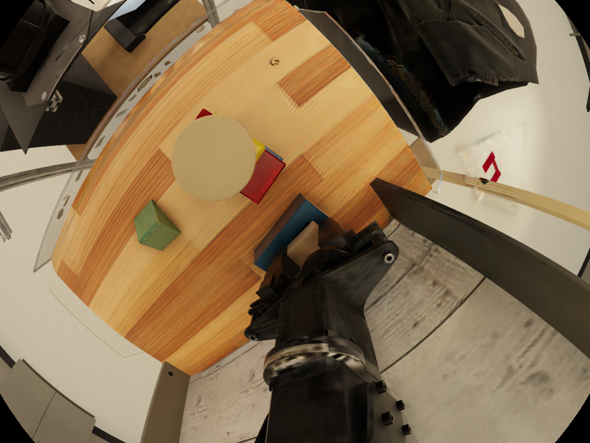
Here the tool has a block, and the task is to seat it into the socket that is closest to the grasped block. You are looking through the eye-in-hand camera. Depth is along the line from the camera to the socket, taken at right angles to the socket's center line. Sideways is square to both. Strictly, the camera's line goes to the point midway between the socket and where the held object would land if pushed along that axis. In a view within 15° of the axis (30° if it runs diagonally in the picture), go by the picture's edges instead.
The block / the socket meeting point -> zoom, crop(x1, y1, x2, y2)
crop(270, 200, 370, 300)
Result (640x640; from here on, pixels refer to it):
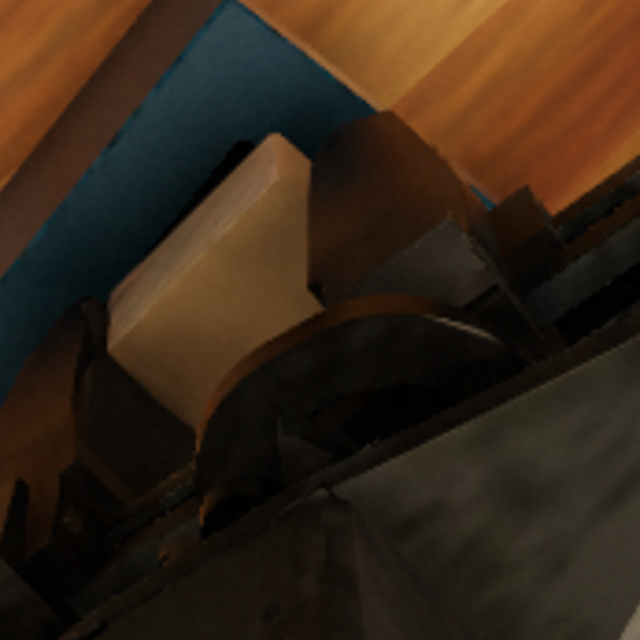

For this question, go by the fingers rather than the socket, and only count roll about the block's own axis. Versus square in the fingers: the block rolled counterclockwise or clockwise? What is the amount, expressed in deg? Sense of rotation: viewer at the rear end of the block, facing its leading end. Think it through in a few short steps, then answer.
Across its leading end, its midline runs from [195, 367] to [366, 205]
Square in the fingers, that would run from [183, 356] to [378, 218]
So it's rolled about 8° counterclockwise
=> 8 deg counterclockwise

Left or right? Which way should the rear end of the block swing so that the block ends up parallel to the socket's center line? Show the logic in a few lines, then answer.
Leading end at [279, 288]
10 mm back along its center line: [282, 330]
If it were straight, that would be at [298, 322]
The difference has a component of 17.7 px left
At about 8.78 px/mm, that's 17.7 / 8.78 = 2.0 mm
Its rear end leans asin(2.0 / 10) = 12° that way, so its leading end points right
=> Right

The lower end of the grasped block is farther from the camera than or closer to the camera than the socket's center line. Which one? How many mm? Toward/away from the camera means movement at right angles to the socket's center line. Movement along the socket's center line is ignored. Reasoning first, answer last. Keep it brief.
Leading end at [279, 288], socket at [256, 304]
Gap along the axis ≈ 5.5 mm
Pushed straight in, it lands at [269, 271]
Its miss has a component of 23.1 px closer to the camera
Scale that way ≈ 7.23 px/mm
Offset = 23.1 / 7.23 = 3.2 mm
=> 3.2 mm closer

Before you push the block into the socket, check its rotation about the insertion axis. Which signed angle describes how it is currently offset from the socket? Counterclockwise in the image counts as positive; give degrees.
-2°

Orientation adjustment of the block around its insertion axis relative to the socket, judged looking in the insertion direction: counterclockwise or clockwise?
counterclockwise

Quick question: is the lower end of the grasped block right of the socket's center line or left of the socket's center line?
Right

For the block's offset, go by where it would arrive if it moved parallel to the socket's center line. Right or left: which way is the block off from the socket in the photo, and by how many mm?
Right, 3.3 mm
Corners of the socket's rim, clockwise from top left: [241, 135], [427, 275], [269, 458], [79, 334]
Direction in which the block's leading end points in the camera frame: [0.03, -0.38, 0.92]
